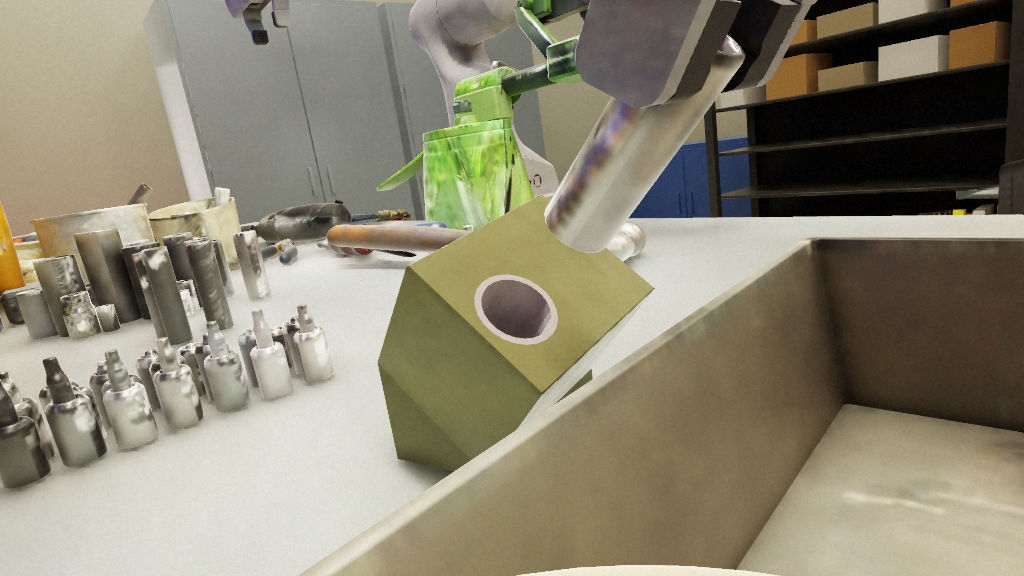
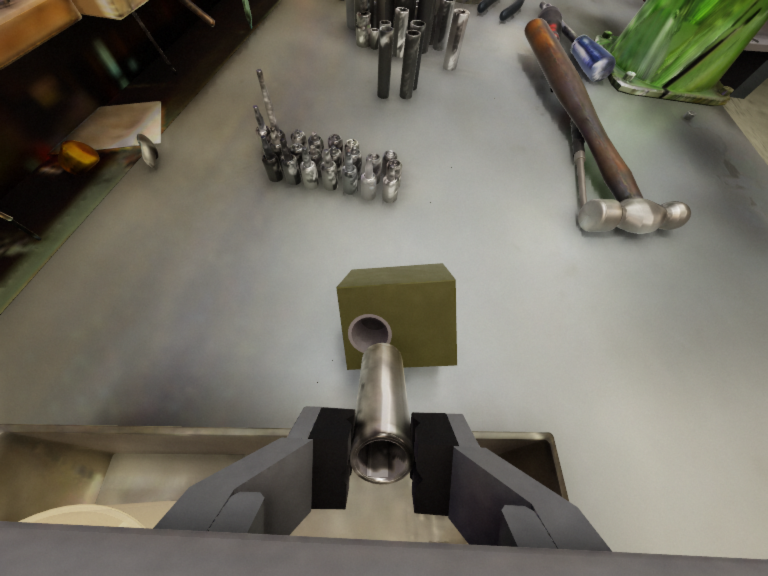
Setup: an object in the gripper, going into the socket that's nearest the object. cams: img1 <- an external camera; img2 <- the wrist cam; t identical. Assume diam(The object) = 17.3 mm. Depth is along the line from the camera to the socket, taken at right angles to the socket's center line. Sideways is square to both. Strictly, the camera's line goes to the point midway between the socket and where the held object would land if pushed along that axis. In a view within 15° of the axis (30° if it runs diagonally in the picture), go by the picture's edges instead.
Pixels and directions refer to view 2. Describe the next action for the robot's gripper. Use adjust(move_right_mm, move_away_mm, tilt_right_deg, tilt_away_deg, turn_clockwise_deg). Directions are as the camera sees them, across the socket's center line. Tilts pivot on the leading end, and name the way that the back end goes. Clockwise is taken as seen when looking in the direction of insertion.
adjust(-8.1, 1.7, -4, -1, 0)
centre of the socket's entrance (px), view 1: (516, 307)
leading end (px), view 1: (576, 227)
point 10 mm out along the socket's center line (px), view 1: (530, 283)
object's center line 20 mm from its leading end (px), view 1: (619, 161)
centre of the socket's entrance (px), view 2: (369, 334)
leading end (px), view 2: (382, 359)
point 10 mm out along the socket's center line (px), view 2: (367, 343)
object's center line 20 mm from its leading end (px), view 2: (382, 389)
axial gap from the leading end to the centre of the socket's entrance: 25.7 mm
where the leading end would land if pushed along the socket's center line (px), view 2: (385, 334)
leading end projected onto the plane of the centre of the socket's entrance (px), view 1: (536, 295)
